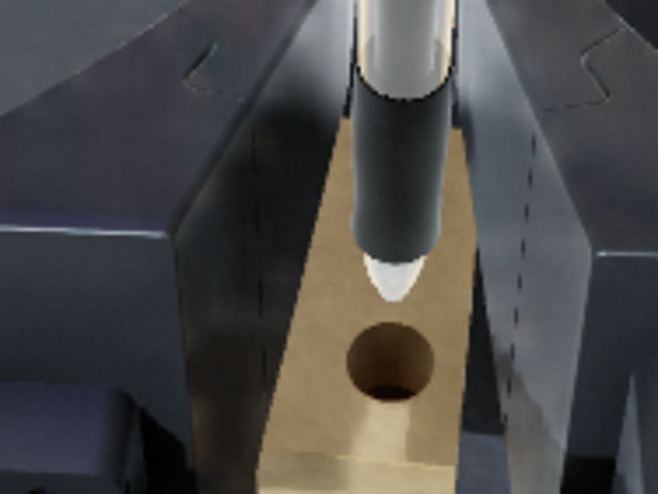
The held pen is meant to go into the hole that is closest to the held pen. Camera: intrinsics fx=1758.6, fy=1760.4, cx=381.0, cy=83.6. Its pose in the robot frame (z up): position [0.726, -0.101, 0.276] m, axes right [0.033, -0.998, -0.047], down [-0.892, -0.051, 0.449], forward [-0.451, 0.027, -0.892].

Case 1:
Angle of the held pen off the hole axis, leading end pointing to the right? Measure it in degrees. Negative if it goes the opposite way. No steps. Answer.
0
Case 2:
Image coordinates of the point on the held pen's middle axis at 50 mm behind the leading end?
[401, 87]
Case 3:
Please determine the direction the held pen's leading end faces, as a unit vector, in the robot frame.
[-0.87, 0.01, -0.50]
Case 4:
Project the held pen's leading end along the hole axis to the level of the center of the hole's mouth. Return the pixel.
[390, 361]
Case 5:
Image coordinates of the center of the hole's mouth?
[390, 361]
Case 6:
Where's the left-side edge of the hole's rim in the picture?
[345, 360]
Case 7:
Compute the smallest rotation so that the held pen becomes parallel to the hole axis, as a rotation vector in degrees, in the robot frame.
[0, 3, 0]
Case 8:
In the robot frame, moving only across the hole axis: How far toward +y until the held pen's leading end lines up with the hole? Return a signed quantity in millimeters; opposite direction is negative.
0
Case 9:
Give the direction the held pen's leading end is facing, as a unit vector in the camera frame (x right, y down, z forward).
[-0.02, 0.55, 0.84]
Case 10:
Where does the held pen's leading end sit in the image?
[392, 288]
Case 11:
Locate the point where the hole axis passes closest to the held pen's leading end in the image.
[392, 289]
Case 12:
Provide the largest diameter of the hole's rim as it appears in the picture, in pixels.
89 px
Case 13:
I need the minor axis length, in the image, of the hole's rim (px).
80 px
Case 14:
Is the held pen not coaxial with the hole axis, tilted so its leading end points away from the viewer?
Yes
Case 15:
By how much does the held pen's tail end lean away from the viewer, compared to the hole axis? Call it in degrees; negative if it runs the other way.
-3
